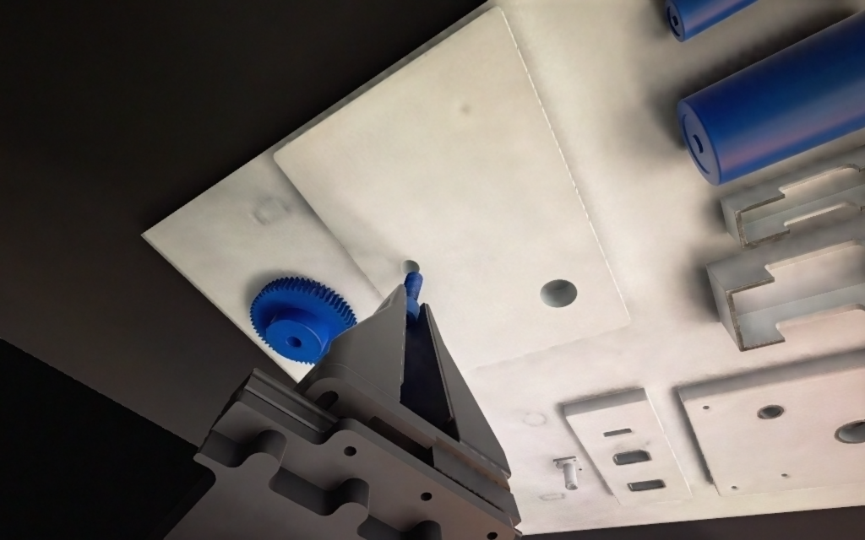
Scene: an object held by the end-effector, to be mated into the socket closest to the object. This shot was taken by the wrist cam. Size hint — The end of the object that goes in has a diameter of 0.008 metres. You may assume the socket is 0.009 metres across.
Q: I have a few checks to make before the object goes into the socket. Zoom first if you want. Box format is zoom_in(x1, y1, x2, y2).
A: zoom_in(360, 220, 460, 320)
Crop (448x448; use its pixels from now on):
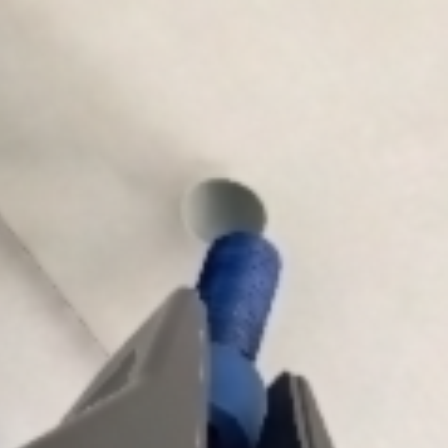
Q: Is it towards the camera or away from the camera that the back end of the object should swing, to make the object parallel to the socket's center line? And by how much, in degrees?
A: towards, 1 deg
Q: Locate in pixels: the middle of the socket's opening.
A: [223, 215]
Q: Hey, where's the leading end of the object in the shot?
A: [244, 261]
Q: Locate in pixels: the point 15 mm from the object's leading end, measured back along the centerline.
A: [214, 354]
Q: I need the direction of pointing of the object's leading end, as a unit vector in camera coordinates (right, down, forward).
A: [0.16, -0.59, 0.79]
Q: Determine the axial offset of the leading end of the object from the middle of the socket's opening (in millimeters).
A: 7.4 mm
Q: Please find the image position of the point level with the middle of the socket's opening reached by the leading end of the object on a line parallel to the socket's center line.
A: [256, 221]
